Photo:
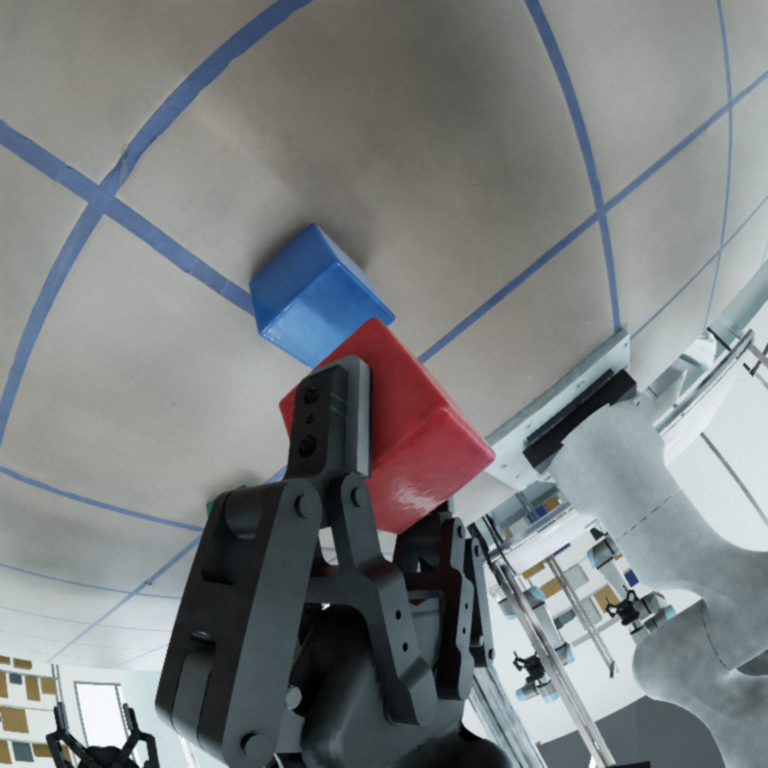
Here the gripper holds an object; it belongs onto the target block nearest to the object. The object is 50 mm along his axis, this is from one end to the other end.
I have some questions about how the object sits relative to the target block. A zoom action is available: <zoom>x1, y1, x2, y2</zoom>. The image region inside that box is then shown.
<zoom>160, 190, 510, 540</zoom>
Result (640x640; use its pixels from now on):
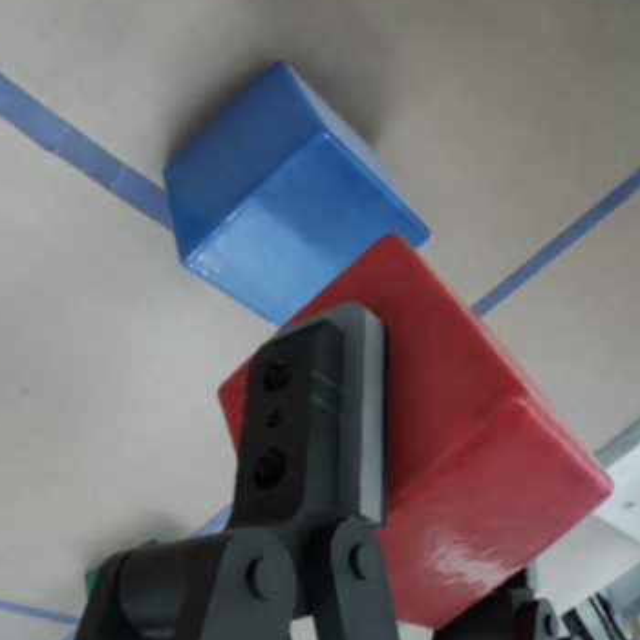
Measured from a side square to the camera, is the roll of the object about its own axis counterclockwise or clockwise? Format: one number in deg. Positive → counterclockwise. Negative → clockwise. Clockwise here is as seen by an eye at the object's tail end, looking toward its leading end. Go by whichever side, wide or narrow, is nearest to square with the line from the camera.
15
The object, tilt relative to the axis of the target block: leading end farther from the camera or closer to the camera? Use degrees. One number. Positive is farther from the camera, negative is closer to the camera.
4
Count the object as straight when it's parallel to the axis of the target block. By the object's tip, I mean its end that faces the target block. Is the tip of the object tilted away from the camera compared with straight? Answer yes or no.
yes
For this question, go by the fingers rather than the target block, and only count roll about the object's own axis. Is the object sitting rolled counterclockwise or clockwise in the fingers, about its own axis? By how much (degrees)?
1° clockwise
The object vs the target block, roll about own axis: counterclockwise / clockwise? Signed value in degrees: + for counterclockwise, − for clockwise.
-2
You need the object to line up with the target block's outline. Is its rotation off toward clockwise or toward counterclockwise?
It's off toward clockwise.
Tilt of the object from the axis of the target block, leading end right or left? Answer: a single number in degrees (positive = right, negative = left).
-4
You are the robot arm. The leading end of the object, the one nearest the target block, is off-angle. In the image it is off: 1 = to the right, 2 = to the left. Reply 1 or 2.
2
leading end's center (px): (366, 362)
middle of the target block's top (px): (313, 250)
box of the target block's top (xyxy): [179, 129, 435, 347]
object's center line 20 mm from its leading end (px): (403, 425)
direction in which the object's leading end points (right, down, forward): [-0.41, -0.61, 0.67]
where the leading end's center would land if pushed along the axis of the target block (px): (313, 251)
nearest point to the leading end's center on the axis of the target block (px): (366, 361)
